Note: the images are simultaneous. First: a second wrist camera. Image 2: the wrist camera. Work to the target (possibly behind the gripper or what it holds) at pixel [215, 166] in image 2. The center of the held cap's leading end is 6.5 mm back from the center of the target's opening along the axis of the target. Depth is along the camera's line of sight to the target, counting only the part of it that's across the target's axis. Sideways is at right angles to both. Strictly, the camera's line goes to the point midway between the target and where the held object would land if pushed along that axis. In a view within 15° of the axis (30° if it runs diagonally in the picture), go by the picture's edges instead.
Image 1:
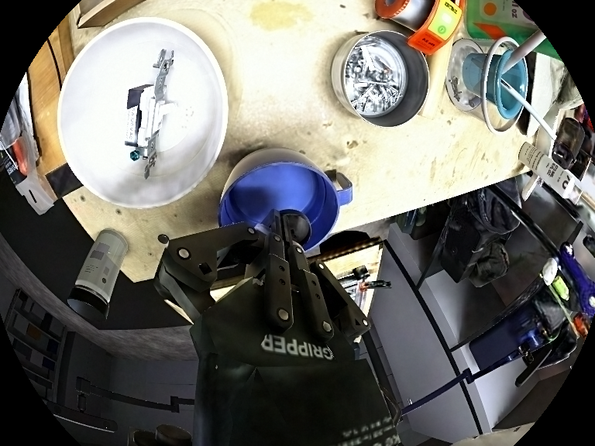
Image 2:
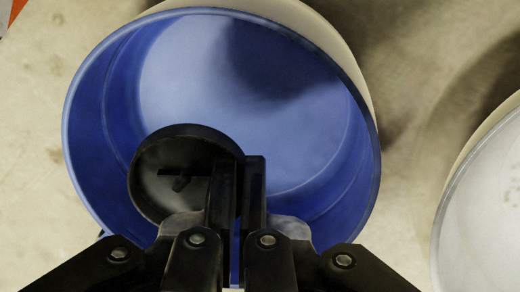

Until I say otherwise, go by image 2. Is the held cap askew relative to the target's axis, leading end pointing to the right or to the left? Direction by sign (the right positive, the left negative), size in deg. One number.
-8
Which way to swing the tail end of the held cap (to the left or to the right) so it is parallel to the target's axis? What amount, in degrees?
8 deg left
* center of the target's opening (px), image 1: (281, 219)
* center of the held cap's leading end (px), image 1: (288, 228)
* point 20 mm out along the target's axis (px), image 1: (284, 235)
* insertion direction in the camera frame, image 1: [-0.21, -0.64, 0.74]
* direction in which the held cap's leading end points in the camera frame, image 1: [-0.12, -0.56, 0.82]
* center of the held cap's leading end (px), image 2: (191, 173)
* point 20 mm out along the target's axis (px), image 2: (201, 200)
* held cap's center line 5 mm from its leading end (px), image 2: (189, 182)
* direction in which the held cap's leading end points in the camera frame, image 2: [0.01, -0.52, 0.85]
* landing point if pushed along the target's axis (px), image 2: (196, 163)
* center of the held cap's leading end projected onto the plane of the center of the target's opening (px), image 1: (286, 223)
